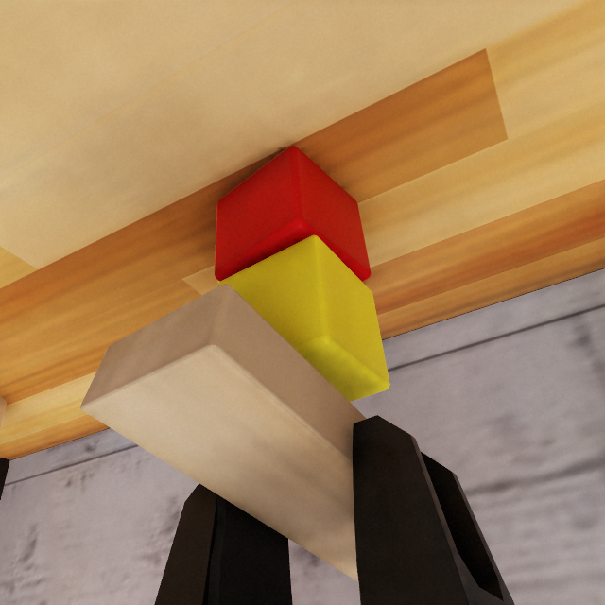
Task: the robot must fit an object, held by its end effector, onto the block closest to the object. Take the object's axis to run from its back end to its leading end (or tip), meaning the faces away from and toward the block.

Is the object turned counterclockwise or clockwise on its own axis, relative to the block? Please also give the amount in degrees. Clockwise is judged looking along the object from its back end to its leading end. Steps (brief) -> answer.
Across its leading end, its midline runs from (258, 455) to (368, 417)
Matched to the block, that would run from (257, 455) to (369, 418)
So it's rolled about 1° counterclockwise
=> 1° counterclockwise

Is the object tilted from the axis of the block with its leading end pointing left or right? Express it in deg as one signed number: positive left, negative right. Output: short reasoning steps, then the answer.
Leading end at (310, 437)
10 mm back along its center line: (308, 480)
If it were straight, that would be at (314, 484)
The difference has a component of 5.3 px left
At about 4.84 px/mm, that's 5.3 / 4.84 = 1.1 mm
Its back end leans asin(1.1 / 10) = 6° that way, so its leading end points right
=> -6

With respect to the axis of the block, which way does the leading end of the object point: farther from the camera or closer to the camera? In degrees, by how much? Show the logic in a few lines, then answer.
Leading end at (310, 437)
10 mm back along its center line: (308, 480)
If it were straight, that would be at (314, 484)
The difference has a component of 2.9 px closer to the camera
At about 1.39 px/mm, that's 2.9 / 1.39 = 2.1 mm
Its back end leans asin(2.1 / 10) = 12° that way, so its leading end points farther from the camera
=> 12° farther

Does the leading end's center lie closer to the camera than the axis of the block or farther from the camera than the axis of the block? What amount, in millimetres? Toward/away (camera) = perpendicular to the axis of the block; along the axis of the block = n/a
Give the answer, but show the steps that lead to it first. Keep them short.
Leading end at (310, 437), block at (306, 388)
Gap along the axis ≈ 10.9 mm
Pushed straight on, it lands at (306, 392)
Its miss has a component of 3.9 px farther from the camera
Scale that way ≈ 1.88 px/mm
Offset = 3.9 / 1.88 = 2.1 mm
=> 2.1 mm farther

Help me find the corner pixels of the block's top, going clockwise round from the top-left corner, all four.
(211, 386), (328, 340), (394, 389), (290, 424)

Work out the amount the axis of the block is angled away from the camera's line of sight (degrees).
65

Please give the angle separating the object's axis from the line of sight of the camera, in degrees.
58

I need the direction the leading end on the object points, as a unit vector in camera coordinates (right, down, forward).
[0.04, -0.69, 0.73]
